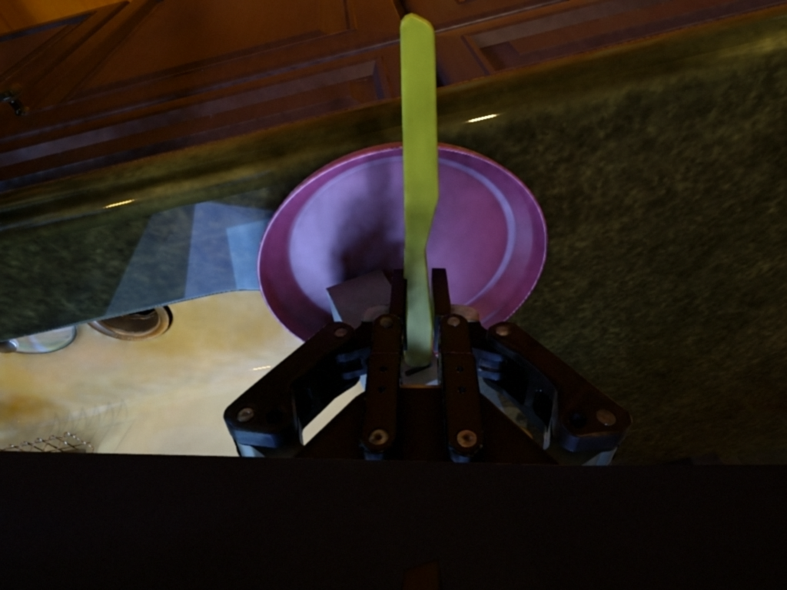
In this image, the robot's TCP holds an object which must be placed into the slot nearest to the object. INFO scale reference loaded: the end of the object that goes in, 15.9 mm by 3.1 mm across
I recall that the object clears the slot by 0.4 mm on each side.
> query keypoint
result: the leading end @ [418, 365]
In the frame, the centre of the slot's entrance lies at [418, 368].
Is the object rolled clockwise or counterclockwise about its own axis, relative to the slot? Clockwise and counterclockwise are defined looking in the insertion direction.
clockwise
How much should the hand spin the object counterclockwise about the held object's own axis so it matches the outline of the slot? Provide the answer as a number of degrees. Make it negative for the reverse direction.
+24
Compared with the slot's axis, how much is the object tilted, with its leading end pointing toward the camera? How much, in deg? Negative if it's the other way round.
+7
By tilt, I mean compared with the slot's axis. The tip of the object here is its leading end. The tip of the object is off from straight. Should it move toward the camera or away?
away
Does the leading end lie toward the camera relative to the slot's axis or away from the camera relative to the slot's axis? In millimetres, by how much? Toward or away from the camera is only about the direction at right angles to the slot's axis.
away, 1.7 mm
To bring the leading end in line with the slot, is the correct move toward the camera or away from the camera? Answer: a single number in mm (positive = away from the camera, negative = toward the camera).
-1.7
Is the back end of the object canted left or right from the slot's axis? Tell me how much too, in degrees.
right, 1°
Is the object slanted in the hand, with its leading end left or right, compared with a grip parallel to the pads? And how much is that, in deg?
right, 1°
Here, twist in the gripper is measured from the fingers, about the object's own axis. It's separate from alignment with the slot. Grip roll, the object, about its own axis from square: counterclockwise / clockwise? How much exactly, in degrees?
counterclockwise, 1°
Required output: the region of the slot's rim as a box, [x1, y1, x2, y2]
[403, 360, 433, 377]
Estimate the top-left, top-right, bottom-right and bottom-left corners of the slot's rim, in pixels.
[403, 371], [430, 360], [433, 365], [406, 377]
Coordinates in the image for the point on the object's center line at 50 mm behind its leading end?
[417, 297]
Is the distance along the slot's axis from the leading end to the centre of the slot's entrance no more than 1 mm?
yes
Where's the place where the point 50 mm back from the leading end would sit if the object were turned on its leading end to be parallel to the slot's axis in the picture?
[415, 306]
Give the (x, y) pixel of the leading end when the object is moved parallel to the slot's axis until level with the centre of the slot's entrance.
[418, 366]
